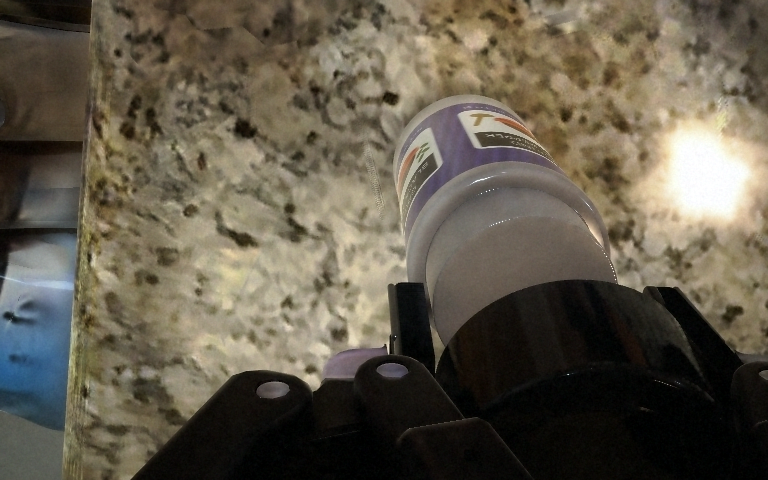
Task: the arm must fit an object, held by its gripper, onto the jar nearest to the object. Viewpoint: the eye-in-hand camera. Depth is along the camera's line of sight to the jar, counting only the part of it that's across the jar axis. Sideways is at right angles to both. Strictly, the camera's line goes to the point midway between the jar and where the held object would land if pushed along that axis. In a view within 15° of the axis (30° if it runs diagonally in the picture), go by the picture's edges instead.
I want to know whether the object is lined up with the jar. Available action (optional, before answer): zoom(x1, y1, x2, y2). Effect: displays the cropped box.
zoom(328, 40, 768, 480)
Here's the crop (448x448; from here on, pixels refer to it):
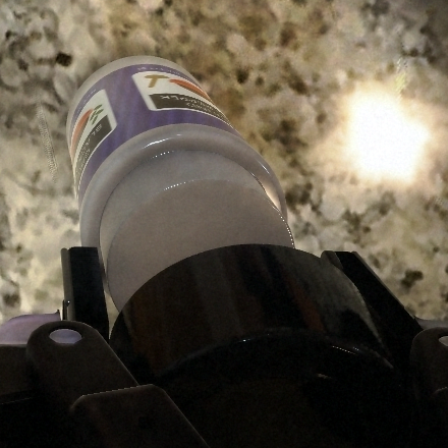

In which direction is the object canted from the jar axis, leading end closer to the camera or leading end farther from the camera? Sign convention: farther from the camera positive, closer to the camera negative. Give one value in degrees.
-10

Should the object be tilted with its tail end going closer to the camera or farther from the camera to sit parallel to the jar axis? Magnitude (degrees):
10° closer

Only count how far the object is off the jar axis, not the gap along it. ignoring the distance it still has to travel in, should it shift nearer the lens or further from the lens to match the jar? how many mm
nearer the lens, 2.2 mm

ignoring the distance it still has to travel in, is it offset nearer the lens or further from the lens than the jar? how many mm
further from the lens, 2.2 mm

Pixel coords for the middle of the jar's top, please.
(201, 268)

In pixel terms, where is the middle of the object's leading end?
(237, 348)

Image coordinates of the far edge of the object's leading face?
(275, 428)

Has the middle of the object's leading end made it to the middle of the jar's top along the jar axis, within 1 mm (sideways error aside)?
no

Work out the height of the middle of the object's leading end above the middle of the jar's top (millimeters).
27.5

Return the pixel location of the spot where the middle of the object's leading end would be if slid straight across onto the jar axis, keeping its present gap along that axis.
(232, 338)

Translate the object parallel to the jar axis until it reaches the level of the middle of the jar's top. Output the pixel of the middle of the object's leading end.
(205, 277)
